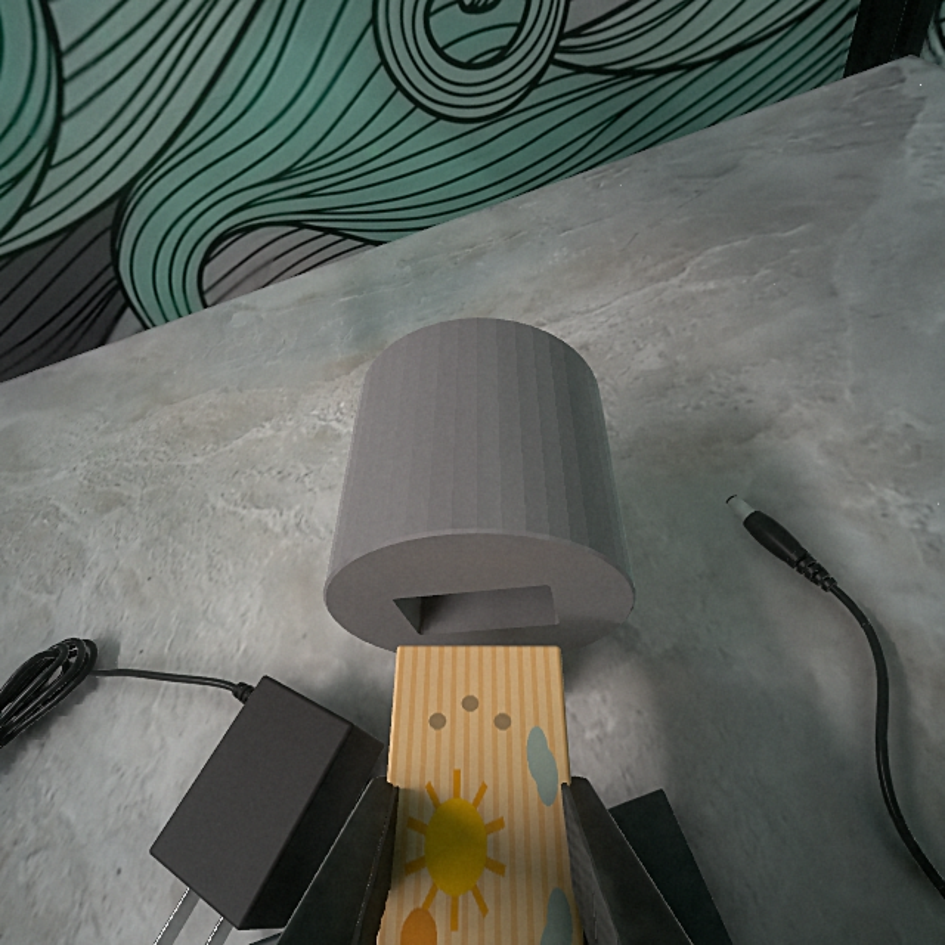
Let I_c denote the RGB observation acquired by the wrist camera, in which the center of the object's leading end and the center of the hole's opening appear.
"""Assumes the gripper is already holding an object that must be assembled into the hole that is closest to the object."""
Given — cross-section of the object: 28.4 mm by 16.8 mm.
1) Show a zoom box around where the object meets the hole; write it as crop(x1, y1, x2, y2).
crop(260, 445, 760, 945)
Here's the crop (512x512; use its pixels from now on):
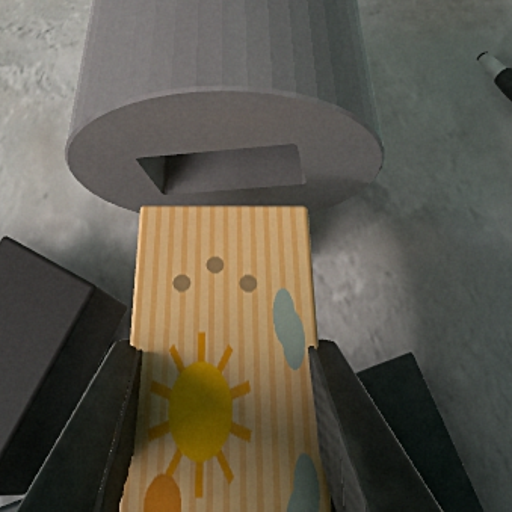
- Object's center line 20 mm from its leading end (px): [224, 343]
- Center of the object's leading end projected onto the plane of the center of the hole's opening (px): [224, 171]
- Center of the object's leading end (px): [223, 218]
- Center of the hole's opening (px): [224, 171]
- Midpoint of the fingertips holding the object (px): [224, 382]
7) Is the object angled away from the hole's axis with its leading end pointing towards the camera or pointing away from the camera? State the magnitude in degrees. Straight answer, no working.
4.7° towards
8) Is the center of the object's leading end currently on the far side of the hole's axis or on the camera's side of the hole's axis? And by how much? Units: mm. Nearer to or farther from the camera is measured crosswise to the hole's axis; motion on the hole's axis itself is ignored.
0 mm
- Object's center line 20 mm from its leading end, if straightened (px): [223, 341]
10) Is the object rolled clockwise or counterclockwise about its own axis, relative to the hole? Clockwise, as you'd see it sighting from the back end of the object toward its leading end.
Clockwise
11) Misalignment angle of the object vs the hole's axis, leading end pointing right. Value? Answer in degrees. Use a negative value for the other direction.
-0.2
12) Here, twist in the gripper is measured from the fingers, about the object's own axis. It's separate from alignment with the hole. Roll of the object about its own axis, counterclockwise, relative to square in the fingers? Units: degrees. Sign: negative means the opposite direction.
+0.5
